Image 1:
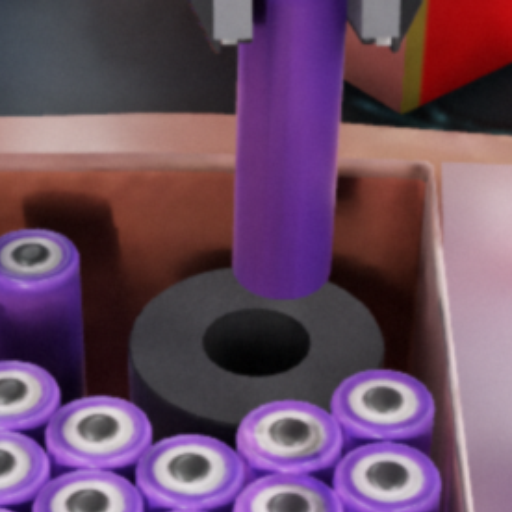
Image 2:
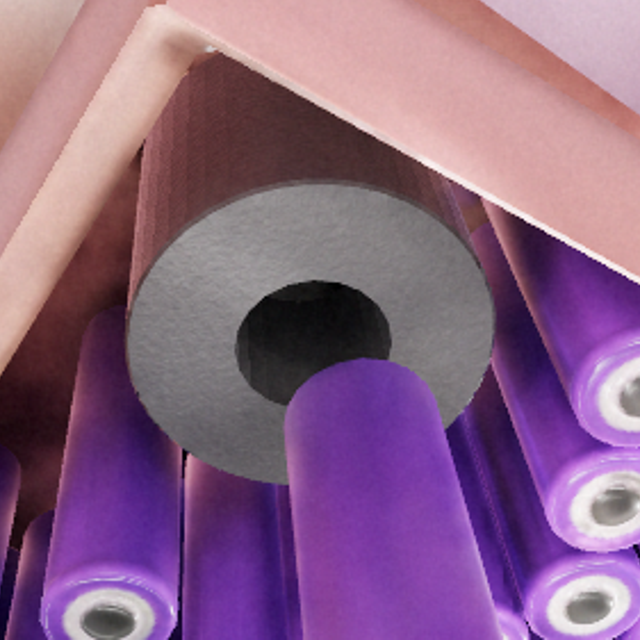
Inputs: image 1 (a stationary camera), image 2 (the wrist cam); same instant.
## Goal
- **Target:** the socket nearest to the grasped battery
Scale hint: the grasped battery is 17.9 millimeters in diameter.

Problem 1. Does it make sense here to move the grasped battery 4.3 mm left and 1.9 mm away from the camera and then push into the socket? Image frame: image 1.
Yes. It's already straight, so go ahead.
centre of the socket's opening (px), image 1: (256, 341)
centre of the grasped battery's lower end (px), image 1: (281, 273)
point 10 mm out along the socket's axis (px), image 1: (257, 300)
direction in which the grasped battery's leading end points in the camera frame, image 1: [-0.06, 0.78, 0.63]
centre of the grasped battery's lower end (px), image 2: (360, 416)
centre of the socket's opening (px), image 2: (313, 347)
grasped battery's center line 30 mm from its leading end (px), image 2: (396, 611)
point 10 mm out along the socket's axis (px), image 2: (320, 393)
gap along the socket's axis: 18.2 mm
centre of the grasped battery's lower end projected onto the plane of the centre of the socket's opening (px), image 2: (344, 329)
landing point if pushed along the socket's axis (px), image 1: (279, 348)
